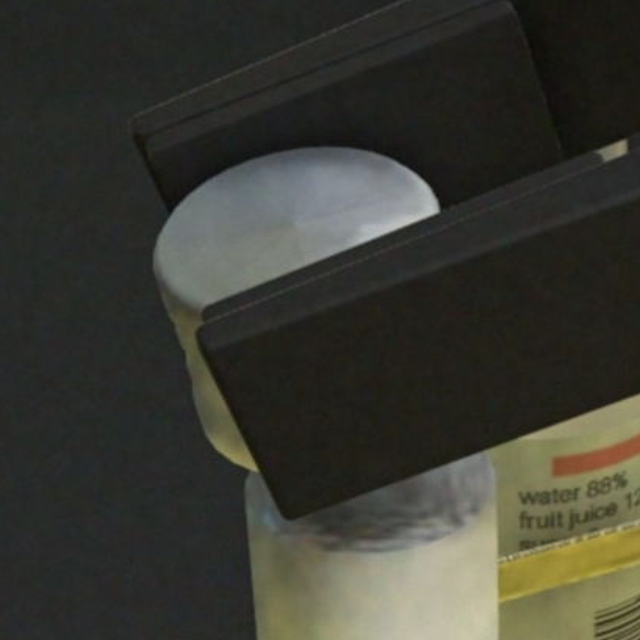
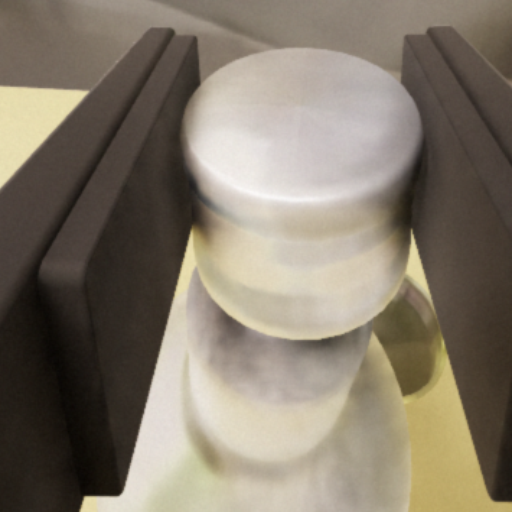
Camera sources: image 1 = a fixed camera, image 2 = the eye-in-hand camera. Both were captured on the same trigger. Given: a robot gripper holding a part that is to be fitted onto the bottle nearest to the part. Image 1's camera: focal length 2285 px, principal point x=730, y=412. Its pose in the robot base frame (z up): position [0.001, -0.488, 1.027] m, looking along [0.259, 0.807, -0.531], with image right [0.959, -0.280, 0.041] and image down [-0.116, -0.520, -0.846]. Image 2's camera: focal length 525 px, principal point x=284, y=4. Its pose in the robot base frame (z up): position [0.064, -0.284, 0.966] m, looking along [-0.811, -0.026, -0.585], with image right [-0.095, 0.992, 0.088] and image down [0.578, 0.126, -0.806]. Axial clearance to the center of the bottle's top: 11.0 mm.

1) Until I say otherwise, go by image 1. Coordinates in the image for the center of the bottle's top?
x=371, y=483
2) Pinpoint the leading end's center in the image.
x=337, y=393
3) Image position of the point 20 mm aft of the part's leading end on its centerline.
x=299, y=242
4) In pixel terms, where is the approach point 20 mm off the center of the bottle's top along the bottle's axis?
x=363, y=324
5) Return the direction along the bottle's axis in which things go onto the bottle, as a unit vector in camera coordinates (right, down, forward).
[-0.04, 0.85, 0.53]
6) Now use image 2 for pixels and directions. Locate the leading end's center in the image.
x=300, y=238
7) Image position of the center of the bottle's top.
x=280, y=296
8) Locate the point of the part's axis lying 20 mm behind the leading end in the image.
x=301, y=122
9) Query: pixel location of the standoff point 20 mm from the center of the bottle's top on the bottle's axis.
x=294, y=218
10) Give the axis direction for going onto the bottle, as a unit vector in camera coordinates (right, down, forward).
[-0.09, 0.81, 0.58]
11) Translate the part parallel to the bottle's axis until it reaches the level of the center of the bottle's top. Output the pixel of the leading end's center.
x=293, y=278
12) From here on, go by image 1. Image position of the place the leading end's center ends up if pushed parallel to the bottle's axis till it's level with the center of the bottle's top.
x=342, y=479
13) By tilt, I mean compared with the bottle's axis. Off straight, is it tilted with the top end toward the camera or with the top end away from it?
Top toward
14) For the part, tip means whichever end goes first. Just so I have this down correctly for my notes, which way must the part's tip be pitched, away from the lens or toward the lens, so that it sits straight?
Toward
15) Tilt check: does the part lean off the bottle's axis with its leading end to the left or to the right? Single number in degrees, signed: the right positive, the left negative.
8
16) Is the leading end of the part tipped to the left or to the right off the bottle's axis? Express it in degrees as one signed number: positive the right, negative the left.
8
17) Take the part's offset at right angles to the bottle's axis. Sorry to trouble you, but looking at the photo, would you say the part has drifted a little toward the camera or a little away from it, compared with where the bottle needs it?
away
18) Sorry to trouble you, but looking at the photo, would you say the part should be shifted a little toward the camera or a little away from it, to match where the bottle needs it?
toward
